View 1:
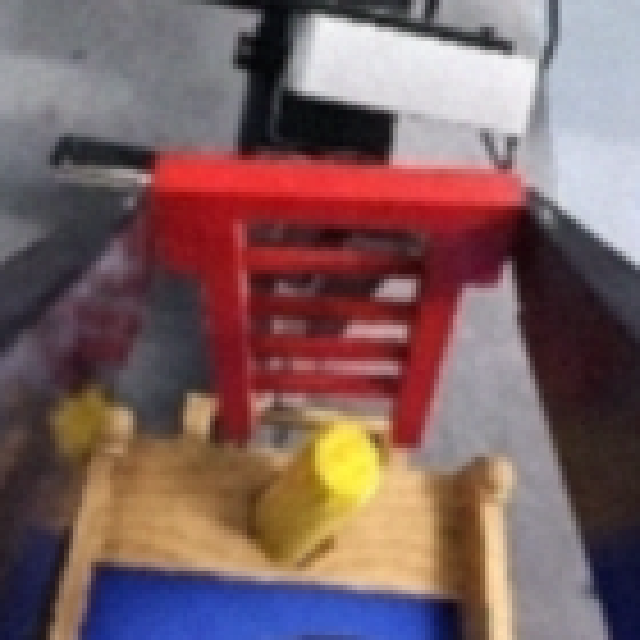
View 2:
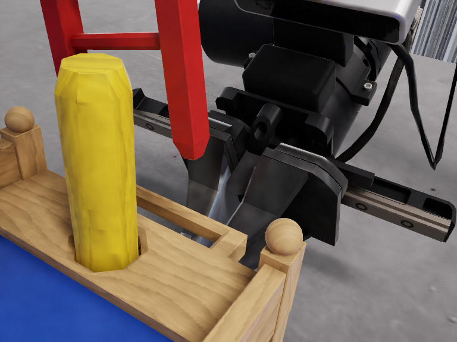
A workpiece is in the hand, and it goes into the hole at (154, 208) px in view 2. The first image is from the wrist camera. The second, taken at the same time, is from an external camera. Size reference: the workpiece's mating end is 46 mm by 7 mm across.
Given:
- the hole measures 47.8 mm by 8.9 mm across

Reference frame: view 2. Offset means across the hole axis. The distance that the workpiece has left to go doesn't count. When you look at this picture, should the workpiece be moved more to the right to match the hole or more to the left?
right
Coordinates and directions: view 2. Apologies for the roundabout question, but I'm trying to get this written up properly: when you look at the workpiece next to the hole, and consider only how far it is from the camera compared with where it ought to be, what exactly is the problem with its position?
It's too close to the camera
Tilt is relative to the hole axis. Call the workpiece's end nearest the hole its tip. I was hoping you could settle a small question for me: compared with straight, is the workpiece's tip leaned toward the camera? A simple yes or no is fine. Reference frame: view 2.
Yes
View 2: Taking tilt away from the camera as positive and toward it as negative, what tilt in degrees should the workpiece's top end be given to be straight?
-11°
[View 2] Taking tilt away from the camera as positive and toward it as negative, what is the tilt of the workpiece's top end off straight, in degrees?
+11°
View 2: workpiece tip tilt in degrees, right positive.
7
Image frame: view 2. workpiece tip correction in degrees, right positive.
-7
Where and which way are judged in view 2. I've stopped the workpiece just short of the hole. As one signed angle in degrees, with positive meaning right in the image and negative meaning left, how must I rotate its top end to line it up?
7°
